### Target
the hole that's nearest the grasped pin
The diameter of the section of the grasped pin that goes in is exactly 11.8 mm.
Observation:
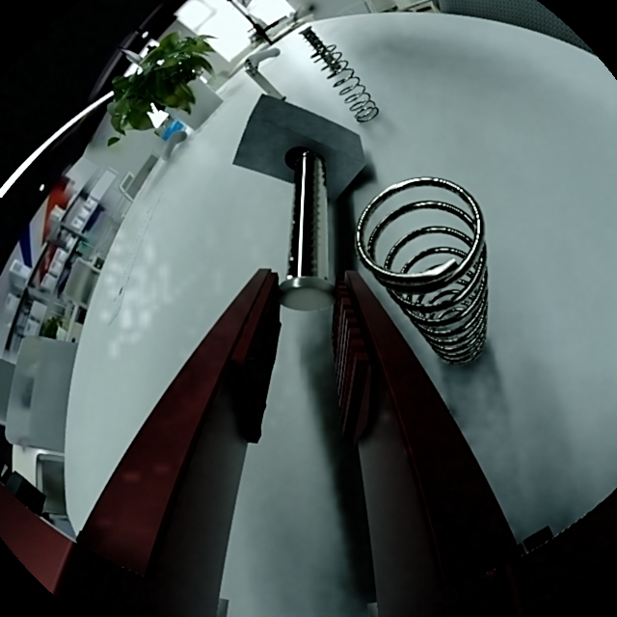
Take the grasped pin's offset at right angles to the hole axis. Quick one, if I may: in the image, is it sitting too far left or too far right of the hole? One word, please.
right
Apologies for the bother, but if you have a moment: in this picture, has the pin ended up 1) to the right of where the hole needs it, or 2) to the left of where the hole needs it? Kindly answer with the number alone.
1
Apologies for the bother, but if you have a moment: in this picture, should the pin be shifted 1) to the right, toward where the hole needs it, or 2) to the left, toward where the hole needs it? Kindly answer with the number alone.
2
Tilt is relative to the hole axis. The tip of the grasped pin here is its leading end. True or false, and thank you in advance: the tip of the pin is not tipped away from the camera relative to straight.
True
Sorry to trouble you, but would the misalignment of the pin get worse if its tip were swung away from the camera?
No
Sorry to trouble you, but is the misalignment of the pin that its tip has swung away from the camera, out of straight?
No
